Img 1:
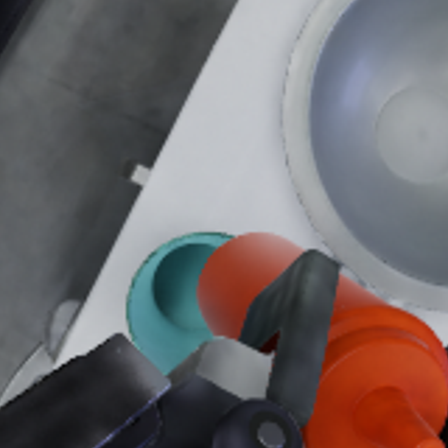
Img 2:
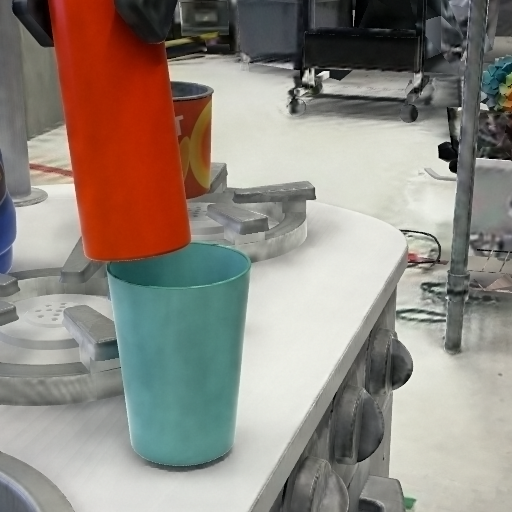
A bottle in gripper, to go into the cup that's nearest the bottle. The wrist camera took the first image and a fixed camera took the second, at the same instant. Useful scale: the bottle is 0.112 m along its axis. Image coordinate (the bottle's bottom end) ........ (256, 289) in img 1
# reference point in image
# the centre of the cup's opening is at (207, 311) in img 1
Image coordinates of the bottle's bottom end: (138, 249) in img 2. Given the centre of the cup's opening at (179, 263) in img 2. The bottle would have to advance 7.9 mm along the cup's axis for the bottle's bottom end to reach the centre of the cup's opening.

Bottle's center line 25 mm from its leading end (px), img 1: (278, 312)
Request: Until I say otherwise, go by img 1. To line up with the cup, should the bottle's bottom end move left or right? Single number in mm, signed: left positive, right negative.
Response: 13.5
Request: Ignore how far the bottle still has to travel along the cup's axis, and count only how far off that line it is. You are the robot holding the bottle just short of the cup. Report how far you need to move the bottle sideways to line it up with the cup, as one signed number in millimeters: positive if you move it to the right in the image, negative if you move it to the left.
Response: -13.5 mm
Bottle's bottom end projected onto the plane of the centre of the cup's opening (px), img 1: (252, 286)
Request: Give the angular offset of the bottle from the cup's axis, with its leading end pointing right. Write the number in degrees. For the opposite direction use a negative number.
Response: -6
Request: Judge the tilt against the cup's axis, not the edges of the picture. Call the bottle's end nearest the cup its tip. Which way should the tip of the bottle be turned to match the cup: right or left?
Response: Right
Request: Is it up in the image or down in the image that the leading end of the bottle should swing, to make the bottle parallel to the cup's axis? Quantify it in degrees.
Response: 7 degrees down
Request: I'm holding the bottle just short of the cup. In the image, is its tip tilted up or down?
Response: Up
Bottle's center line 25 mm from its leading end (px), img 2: (128, 173)
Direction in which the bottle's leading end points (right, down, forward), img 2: [0.11, 0.97, 0.21]
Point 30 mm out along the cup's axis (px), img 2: (177, 176)
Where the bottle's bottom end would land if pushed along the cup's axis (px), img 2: (139, 272)
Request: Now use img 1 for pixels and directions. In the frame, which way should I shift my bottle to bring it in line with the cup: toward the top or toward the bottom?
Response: bottom
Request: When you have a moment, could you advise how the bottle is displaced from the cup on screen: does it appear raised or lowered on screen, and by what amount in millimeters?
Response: Raised, 7.5 mm
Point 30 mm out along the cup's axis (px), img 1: (215, 328)
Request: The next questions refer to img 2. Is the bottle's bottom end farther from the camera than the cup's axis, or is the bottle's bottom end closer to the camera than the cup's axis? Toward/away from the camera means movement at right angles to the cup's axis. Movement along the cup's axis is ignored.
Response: Closer
